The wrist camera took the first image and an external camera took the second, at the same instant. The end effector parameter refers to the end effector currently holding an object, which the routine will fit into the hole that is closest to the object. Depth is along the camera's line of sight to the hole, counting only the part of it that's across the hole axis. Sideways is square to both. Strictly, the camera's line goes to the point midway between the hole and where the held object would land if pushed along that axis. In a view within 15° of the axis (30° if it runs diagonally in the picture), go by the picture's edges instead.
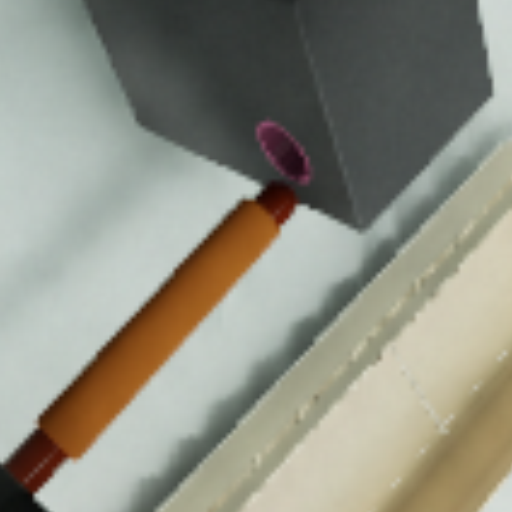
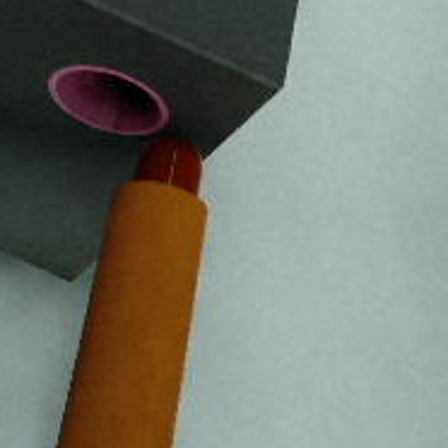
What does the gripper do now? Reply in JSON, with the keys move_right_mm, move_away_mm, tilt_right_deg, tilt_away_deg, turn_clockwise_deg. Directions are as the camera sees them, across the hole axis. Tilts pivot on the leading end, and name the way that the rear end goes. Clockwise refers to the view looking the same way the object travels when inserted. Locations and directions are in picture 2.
{"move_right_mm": -8.3, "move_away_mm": -3.5, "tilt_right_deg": -2, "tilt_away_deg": 0, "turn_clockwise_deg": 0}
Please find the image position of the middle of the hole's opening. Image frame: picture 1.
(283, 152)
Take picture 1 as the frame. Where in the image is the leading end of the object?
(287, 189)
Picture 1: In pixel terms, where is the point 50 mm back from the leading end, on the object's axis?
(95, 396)
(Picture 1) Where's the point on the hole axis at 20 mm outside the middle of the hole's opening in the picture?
(206, 228)
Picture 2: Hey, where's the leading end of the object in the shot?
(173, 146)
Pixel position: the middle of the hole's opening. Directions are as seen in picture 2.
(107, 101)
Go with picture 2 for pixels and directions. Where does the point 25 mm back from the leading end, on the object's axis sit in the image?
(132, 354)
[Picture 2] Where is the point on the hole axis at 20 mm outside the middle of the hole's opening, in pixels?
(60, 256)
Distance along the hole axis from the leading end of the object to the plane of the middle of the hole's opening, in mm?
1.1 mm
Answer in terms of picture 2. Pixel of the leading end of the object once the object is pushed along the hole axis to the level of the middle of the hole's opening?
(175, 139)
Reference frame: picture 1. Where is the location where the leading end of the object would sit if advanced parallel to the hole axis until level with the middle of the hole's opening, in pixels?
(291, 186)
